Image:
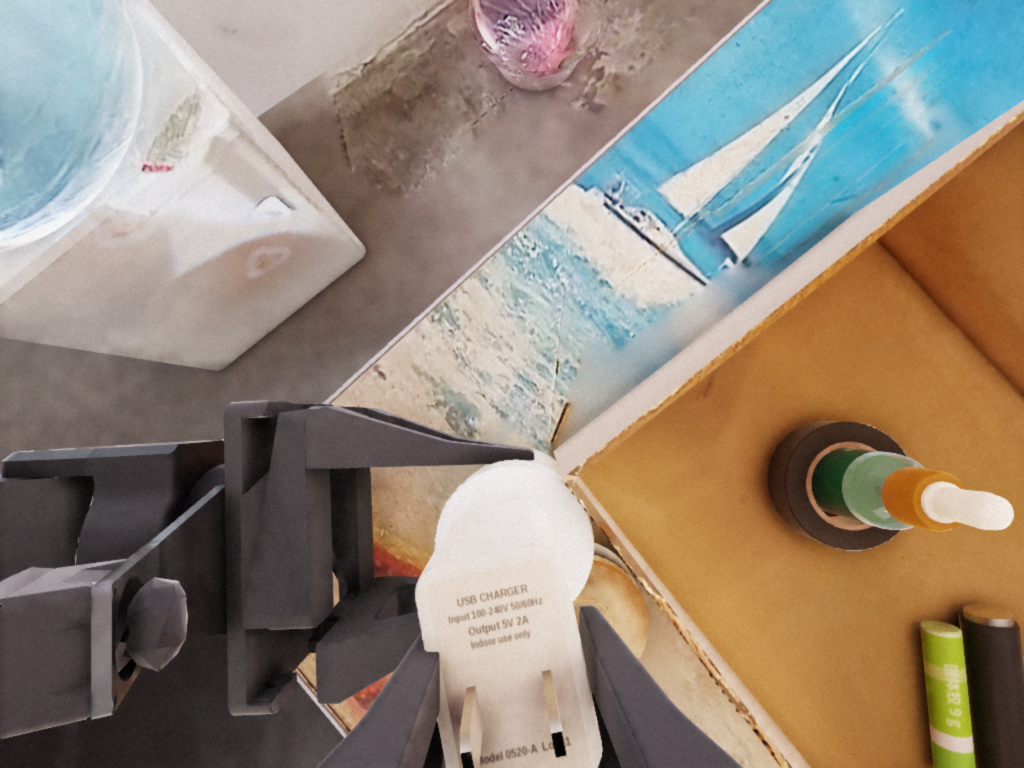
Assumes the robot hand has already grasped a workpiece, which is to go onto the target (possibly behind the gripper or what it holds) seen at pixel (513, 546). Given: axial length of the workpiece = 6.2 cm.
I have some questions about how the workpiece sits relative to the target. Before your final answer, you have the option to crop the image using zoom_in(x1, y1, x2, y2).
zoom_in(310, 318, 760, 768)
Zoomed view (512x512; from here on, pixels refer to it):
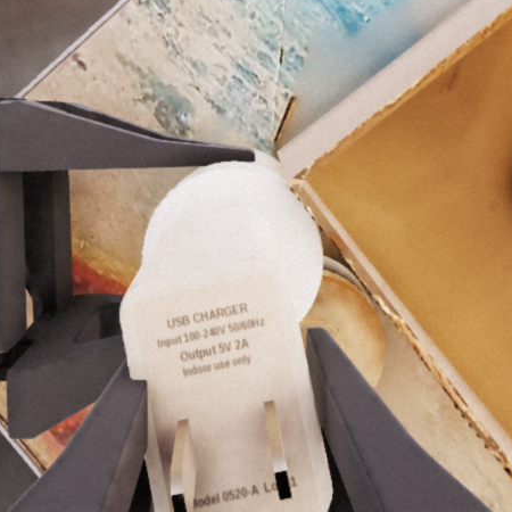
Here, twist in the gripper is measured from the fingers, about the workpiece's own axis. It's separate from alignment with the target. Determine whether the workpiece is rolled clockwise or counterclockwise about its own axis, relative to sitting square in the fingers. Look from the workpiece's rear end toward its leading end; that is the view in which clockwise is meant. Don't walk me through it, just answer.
counterclockwise
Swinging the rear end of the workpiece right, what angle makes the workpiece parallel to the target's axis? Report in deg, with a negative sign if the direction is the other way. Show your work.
Leading end at (224, 299)
50 mm back along its center line: (224, 411)
If it were straight, that would be at (204, 413)
The difference has a component of 20.0 px right
At about 7.03 px/mm, that's 20.0 / 7.03 = 2.8 mm
Its rear end leans asin(2.8 / 50) = 3° that way, so its leading end points left
=> -3
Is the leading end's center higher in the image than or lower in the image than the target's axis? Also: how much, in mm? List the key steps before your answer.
Leading end at (224, 299), target at (231, 259)
Gap along the axis ≈ 27.3 mm
Pushed straight on, it lands at (230, 268)
Its miss has a component of 8.5 px down in the image
Scale that way ≈ 3.68 px/mm
Offset = 8.5 / 3.68 = 2.3 mm
=> 2.3 mm lower
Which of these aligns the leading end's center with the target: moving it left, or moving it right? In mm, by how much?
0.3 mm right
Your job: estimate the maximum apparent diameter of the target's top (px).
186
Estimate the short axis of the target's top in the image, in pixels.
178
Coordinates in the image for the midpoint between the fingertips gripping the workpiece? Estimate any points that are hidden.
(234, 357)
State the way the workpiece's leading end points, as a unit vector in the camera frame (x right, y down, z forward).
[-0.01, 0.08, 1.00]
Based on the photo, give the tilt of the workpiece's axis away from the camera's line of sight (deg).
17
